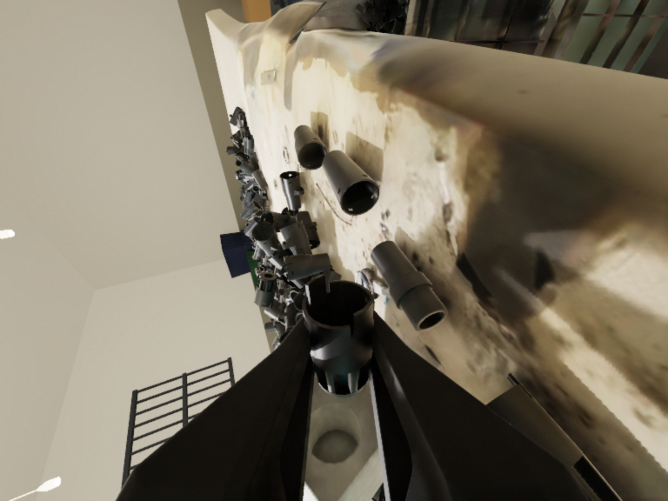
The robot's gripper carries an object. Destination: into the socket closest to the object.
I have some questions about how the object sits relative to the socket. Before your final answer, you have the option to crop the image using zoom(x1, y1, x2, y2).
zoom(220, 230, 480, 490)
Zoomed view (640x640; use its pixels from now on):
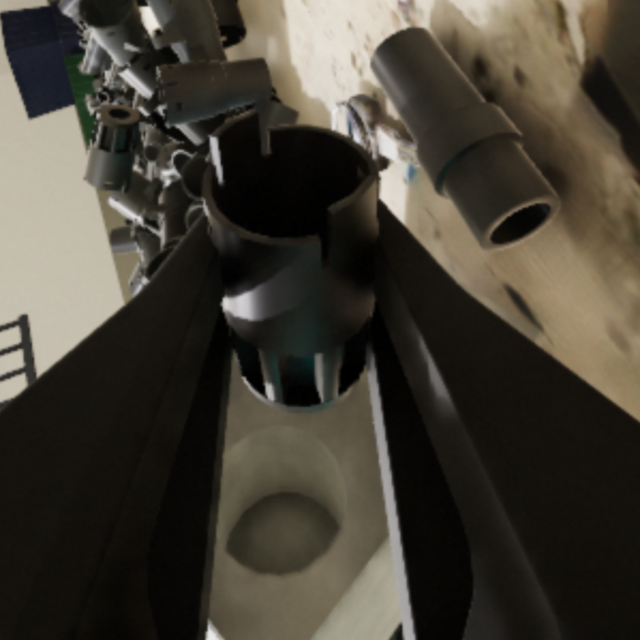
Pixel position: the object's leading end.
[301, 352]
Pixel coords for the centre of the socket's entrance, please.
[277, 494]
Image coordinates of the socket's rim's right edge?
[345, 485]
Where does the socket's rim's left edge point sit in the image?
[208, 502]
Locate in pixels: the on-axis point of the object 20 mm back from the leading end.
[296, 269]
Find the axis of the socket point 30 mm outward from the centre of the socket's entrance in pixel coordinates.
[265, 397]
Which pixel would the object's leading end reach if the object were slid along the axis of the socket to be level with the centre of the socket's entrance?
[309, 460]
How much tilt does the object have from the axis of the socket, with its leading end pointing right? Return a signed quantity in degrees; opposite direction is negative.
0
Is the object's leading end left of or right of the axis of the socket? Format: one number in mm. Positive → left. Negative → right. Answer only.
-6.6
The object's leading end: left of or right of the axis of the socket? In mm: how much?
right, 6.6 mm
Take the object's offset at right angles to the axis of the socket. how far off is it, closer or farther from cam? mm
farther, 5.3 mm
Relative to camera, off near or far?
Far
